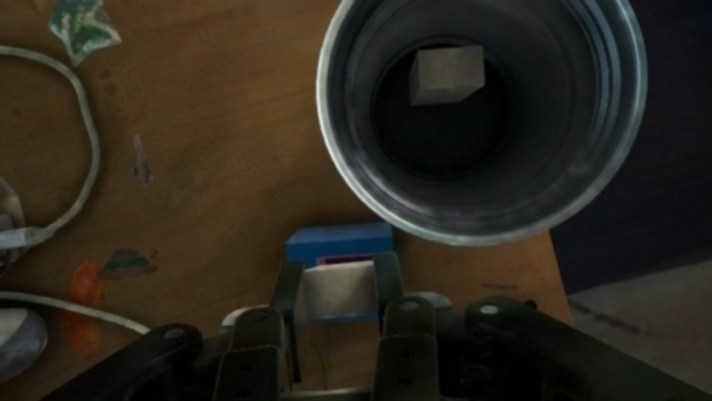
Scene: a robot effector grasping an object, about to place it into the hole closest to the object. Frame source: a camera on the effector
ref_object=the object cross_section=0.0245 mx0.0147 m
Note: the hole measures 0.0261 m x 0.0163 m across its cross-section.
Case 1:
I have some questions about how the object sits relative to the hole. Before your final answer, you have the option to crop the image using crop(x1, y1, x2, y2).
crop(270, 201, 470, 401)
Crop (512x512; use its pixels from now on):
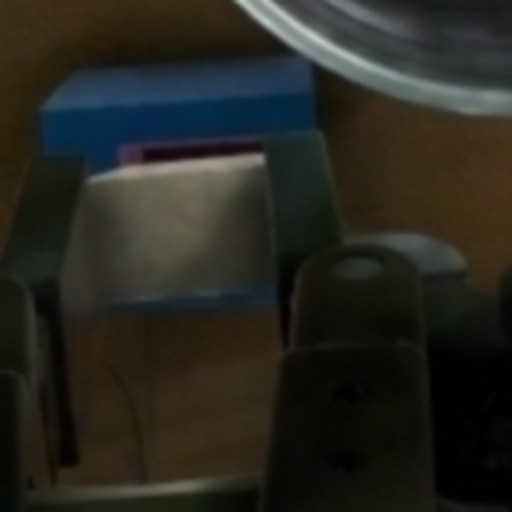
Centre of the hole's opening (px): x=206, y=191
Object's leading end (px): x=204, y=203
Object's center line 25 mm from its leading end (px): x=198, y=211
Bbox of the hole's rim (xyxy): [126, 139, 286, 243]
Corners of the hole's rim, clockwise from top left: x=126, y=149, x=279, y=139, x=286, y=232, x=134, y=243
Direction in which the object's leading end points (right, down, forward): [0.03, 0.08, 1.00]
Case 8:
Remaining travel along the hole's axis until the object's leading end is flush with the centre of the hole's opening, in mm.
Can't tell exactly when looking along the axis: probably 4 to 32 mm. A look from the side would help.
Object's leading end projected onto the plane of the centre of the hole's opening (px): x=206, y=192
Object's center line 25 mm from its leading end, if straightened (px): x=195, y=241
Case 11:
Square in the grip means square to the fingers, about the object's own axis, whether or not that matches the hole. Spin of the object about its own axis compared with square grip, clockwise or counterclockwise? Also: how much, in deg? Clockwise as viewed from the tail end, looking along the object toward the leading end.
1 degree counterclockwise
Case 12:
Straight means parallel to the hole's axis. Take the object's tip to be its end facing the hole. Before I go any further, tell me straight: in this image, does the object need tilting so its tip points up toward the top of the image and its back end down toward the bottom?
Yes
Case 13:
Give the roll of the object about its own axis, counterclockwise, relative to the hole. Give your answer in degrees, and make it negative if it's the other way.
1
